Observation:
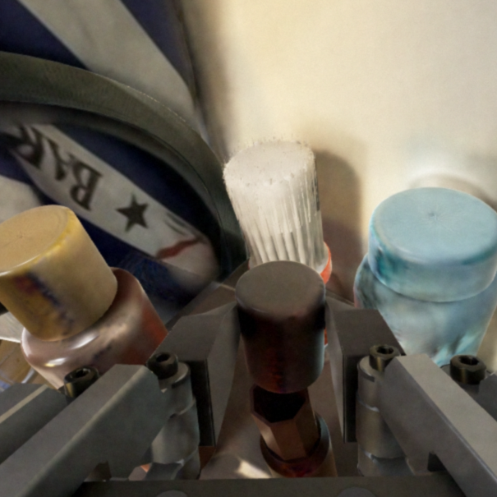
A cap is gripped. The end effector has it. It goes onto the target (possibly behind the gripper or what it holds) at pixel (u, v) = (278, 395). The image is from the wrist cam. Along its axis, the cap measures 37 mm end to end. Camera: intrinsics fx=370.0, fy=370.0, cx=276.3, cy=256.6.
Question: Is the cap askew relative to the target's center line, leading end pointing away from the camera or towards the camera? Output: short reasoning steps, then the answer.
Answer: Leading end at (284, 360)
30 mm back along its center line: (279, 300)
If it were straight, that would be at (269, 311)
The difference has a component of 8.1 px away from the camera
At about 2.34 px/mm, that's 8.1 / 2.34 = 3.5 mm
Its rear end leans asin(3.5 / 30) = 7° that way, so its leading end points towards the camera
Answer: towards
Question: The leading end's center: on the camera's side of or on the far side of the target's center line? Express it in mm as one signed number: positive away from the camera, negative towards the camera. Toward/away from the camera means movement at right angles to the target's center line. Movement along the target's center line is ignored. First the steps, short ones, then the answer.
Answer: Leading end at (284, 360), target at (278, 395)
Gap along the axis ≈ 10.0 mm
Pushed straight on, it lands at (289, 374)
Its miss has a component of 16.3 px away from the camera
Scale that way ≈ 2.38 px/mm
Offset = 16.3 / 2.38 = 6.8 mm
Answer: 6.8
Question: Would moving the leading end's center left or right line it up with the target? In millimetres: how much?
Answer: 6.3 mm left
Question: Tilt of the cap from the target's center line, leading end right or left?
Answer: left
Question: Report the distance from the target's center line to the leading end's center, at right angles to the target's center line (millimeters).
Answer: 9.3
